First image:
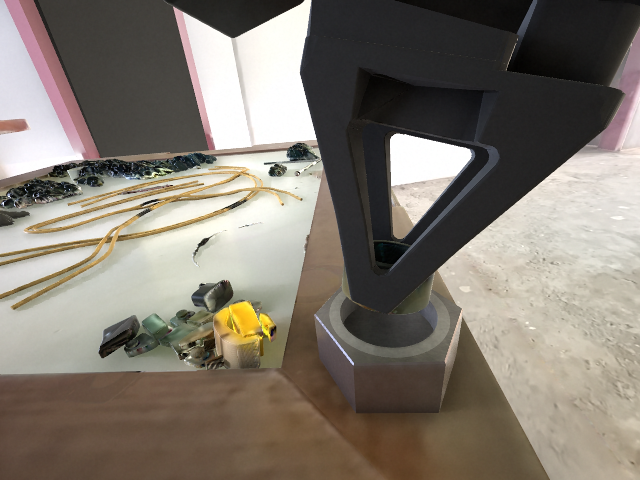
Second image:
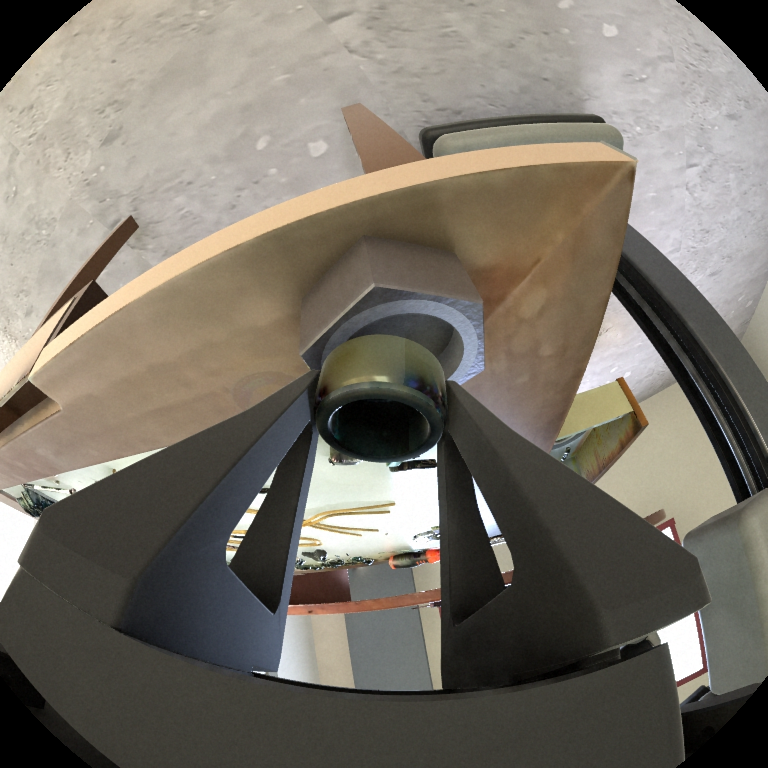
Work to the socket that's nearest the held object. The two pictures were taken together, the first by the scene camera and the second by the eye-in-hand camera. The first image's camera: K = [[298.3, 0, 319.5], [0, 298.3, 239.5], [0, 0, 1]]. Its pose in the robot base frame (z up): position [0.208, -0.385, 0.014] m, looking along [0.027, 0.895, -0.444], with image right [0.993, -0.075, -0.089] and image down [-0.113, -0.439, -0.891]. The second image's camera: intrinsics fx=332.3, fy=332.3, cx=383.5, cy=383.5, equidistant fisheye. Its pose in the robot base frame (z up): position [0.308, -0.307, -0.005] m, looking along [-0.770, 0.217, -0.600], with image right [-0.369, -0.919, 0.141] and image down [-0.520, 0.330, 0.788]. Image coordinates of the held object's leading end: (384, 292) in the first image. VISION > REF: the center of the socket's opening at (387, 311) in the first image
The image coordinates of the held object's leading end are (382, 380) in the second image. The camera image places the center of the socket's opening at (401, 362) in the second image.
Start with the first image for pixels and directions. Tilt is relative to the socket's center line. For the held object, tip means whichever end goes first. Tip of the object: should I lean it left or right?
Right.
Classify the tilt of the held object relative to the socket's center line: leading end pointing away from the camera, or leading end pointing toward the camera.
toward
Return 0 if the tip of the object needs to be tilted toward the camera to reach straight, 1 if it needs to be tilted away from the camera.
1
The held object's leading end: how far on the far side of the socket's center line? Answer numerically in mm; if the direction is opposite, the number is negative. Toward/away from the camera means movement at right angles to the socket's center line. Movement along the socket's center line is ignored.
+6.4
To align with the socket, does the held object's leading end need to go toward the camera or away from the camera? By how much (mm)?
toward, 6.4 mm
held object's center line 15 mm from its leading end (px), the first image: (389, 259)
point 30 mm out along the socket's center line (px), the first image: (388, 245)
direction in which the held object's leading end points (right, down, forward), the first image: [-0.07, 0.95, 0.31]
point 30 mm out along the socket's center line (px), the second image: (422, 456)
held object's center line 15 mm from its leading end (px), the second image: (379, 423)
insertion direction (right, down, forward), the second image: [-0.14, -0.79, 0.60]
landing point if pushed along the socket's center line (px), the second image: (380, 369)
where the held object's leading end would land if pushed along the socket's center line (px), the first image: (383, 301)
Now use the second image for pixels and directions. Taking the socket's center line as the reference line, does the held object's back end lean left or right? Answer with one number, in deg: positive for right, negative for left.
-10
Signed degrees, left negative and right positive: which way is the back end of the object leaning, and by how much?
-10°
